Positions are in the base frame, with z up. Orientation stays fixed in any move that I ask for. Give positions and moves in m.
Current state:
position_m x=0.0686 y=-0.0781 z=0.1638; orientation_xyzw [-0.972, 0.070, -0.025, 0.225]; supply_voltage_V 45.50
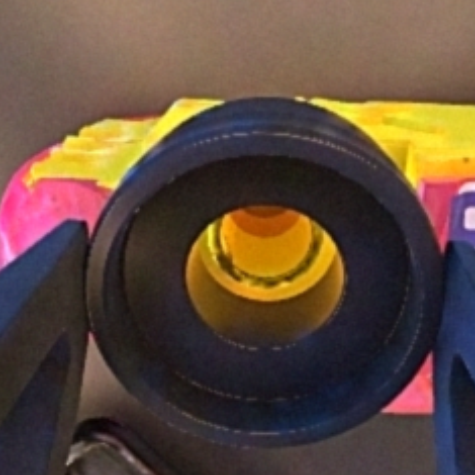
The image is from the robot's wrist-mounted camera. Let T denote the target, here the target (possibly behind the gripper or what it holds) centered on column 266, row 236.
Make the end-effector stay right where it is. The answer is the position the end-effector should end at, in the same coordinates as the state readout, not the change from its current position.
x=0.0686 y=-0.0781 z=0.1638
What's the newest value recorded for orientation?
[-0.972, 0.070, -0.025, 0.225]
